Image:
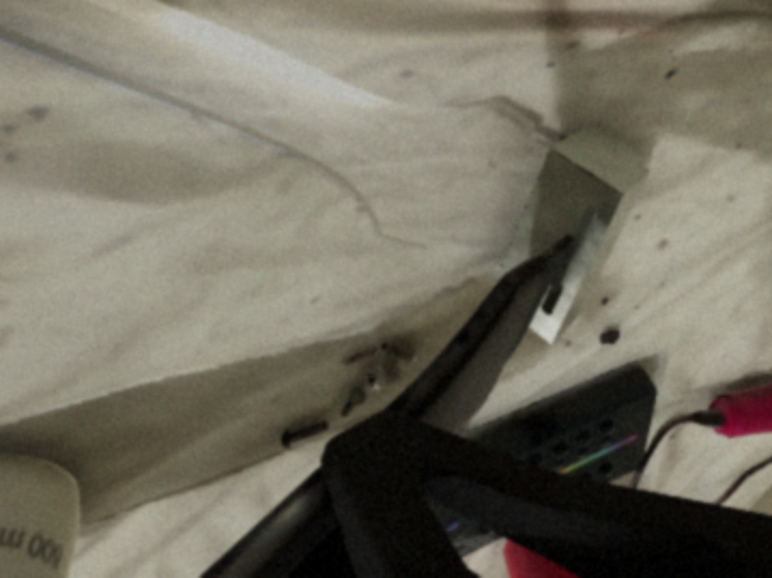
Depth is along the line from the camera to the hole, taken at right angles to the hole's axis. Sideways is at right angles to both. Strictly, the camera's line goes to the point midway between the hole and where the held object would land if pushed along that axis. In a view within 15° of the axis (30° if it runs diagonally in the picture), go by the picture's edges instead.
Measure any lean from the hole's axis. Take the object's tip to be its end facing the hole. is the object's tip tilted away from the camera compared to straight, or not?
yes
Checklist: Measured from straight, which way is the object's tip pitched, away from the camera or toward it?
The tip is pitched 11° away from the camera.
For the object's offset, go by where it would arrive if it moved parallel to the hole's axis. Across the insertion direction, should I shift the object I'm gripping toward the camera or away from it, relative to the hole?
I should shift it toward the camera.
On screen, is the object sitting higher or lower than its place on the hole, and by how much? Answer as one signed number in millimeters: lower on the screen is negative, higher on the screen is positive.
-1.1 mm
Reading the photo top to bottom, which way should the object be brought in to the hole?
Toward the top
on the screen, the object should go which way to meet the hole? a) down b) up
b
